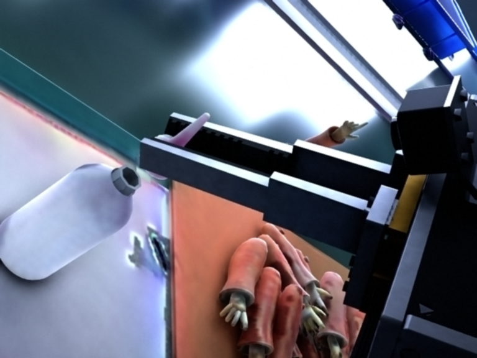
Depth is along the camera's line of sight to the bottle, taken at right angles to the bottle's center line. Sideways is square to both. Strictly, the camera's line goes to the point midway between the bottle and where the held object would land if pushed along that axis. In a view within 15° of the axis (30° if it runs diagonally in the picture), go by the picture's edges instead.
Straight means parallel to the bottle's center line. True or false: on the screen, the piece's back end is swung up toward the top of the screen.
True

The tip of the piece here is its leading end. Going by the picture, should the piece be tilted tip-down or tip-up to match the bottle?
tip-up

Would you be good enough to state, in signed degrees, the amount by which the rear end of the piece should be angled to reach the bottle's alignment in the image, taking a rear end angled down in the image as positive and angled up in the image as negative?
+7°

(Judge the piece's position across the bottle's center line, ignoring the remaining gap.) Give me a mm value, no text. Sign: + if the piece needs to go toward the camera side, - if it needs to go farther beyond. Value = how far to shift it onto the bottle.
1.2

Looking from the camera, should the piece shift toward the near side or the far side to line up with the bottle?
Near side

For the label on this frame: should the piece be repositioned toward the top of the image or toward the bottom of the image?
Top
